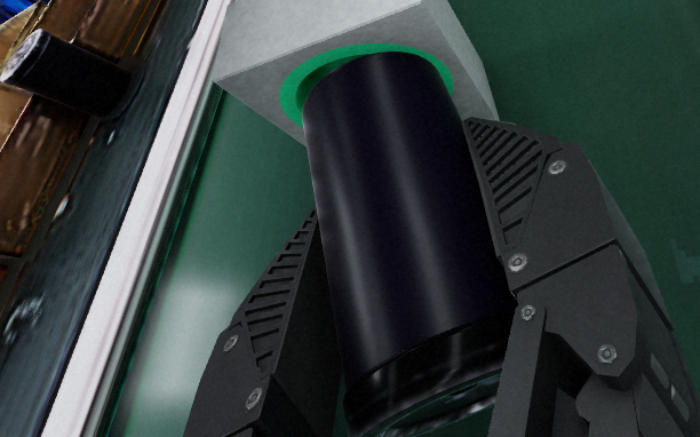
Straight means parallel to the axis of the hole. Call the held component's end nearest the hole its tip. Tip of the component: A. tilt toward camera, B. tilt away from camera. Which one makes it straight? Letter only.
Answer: A
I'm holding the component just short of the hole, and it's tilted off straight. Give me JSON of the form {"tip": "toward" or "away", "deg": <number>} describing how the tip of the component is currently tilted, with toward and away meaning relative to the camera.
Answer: {"tip": "away", "deg": 5}
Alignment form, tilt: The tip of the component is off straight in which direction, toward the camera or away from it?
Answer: The tip is off straight by 5° away from the camera.
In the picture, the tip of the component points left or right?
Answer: left
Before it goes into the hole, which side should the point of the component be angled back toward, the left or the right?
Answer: It should be angled back toward the right.
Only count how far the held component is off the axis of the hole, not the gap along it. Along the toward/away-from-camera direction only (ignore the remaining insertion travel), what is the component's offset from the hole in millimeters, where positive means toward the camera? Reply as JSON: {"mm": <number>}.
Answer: {"mm": 8}
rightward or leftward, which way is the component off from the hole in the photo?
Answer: rightward
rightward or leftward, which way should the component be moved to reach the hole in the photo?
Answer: leftward
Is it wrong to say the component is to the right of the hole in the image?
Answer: No
